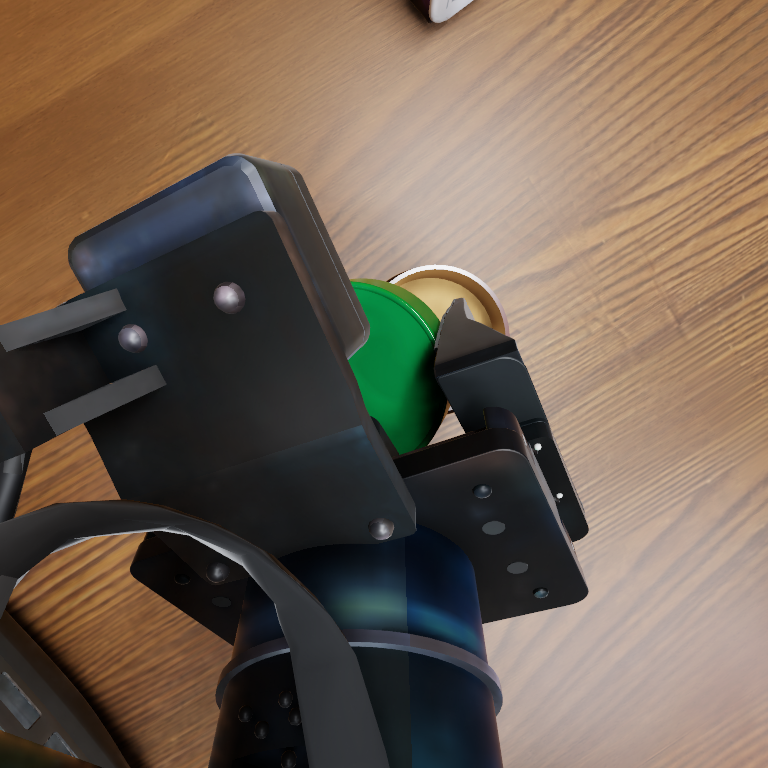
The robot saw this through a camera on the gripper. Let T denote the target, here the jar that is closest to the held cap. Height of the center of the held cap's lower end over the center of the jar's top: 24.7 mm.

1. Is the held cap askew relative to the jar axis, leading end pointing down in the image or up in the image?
up

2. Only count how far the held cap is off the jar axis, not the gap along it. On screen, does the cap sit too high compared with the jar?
No
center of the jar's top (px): x=437, y=338
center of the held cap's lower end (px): x=363, y=372
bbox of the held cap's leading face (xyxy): [277, 278, 456, 459]
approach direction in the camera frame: [-0.04, -0.01, 1.00]
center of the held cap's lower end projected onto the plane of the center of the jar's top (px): x=363, y=372
